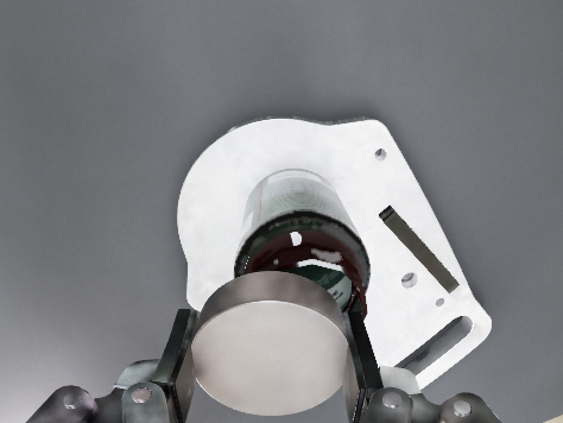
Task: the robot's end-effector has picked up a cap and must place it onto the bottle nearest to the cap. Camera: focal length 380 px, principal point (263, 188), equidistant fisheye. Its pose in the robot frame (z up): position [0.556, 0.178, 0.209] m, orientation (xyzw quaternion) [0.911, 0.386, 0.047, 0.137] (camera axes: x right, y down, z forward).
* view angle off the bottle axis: 36°
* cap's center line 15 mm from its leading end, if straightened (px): (271, 360)
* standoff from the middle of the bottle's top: 10.5 mm
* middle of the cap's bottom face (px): (271, 333)
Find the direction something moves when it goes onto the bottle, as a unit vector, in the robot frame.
[0.00, 0.00, -1.00]
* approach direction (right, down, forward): [0.02, -0.29, 0.96]
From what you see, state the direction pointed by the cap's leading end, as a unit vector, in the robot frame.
[0.00, 0.01, -1.00]
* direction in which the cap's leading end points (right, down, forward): [0.03, -0.29, 0.96]
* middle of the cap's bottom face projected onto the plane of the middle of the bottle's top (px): (271, 317)
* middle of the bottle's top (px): (307, 313)
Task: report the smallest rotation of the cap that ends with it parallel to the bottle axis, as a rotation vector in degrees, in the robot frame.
[-1, 0, 0]
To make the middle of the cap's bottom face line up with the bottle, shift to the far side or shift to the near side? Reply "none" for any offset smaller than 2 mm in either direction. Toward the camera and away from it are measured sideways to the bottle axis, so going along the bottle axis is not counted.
none
